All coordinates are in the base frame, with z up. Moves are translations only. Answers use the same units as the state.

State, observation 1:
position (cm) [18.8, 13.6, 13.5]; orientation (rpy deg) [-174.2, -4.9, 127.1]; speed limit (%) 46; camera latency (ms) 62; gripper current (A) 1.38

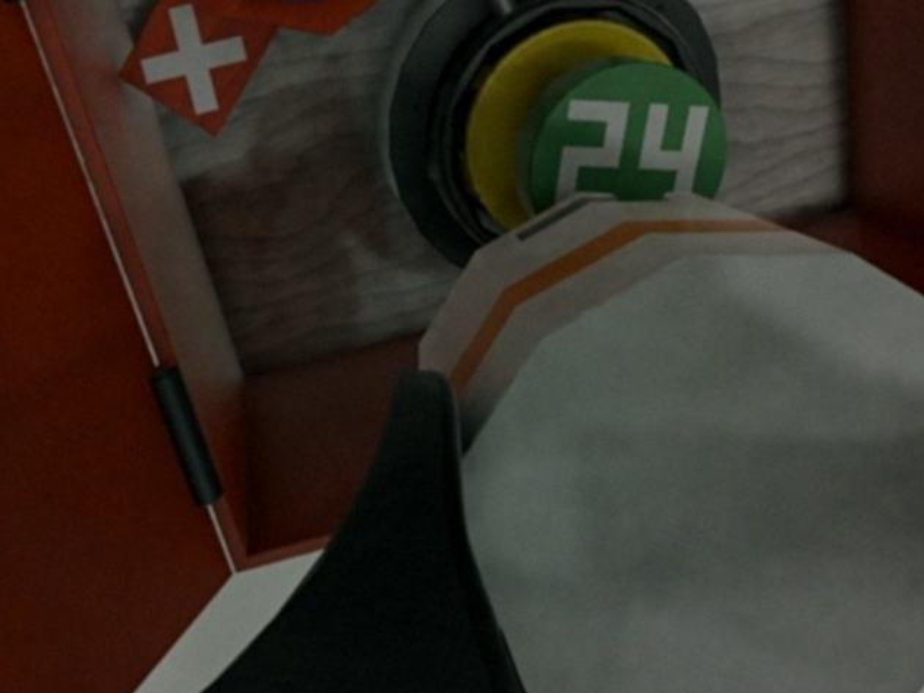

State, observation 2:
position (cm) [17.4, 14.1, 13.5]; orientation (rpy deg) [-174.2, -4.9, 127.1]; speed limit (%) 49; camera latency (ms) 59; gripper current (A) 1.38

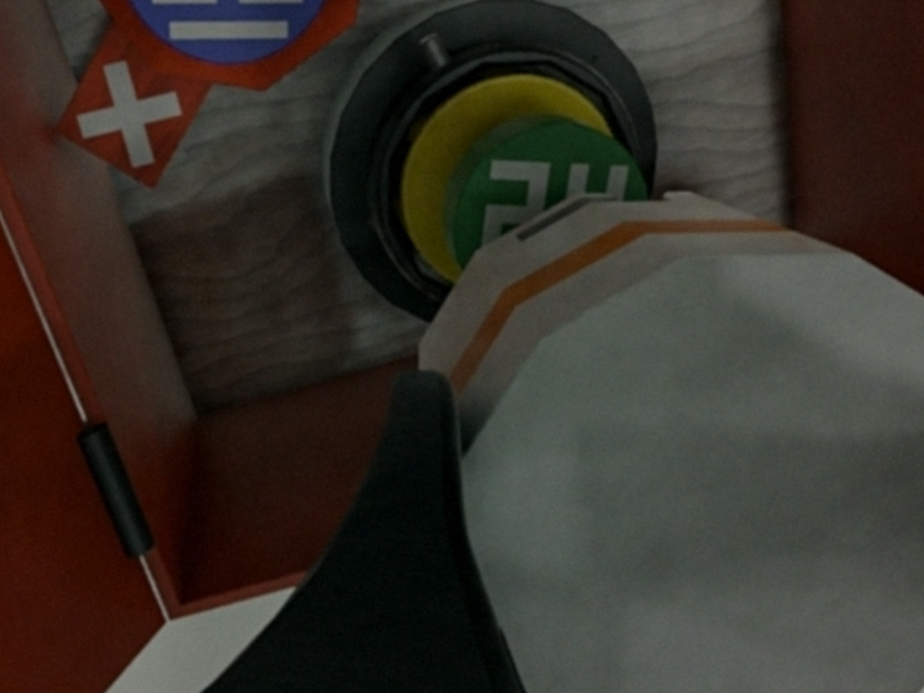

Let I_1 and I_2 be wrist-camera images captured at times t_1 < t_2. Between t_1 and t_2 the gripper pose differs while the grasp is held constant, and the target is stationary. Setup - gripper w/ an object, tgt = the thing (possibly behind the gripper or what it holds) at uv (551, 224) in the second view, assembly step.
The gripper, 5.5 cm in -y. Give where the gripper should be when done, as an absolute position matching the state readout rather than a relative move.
[17.4, 8.6, 13.5]
